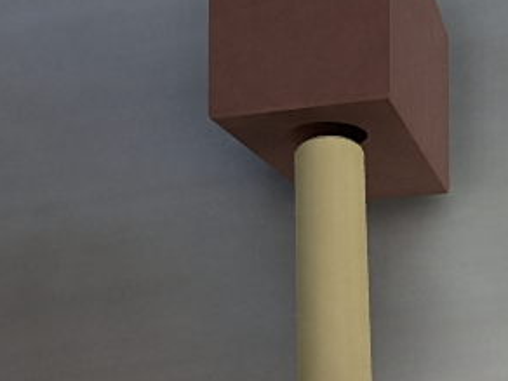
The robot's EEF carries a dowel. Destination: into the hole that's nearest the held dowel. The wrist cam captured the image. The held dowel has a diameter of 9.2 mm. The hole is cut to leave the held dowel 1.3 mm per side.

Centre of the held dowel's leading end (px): (329, 151)
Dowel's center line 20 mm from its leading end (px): (332, 295)

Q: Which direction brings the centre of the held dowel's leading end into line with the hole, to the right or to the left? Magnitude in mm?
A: 0 mm
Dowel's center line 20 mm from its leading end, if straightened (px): (329, 301)

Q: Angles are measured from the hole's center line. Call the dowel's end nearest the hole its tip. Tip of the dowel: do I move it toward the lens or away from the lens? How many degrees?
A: Toward the lens, 10°

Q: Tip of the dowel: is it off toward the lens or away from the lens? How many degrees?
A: Away from the lens, 10°
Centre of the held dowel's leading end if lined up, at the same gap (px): (327, 171)
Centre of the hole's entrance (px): (327, 136)

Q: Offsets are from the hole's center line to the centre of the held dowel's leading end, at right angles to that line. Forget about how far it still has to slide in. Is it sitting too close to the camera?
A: Yes

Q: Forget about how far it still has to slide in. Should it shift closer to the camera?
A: No
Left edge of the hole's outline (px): (286, 136)
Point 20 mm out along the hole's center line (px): (327, 274)
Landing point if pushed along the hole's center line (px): (328, 113)

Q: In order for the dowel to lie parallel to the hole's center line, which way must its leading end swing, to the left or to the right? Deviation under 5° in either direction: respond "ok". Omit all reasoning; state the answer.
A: ok
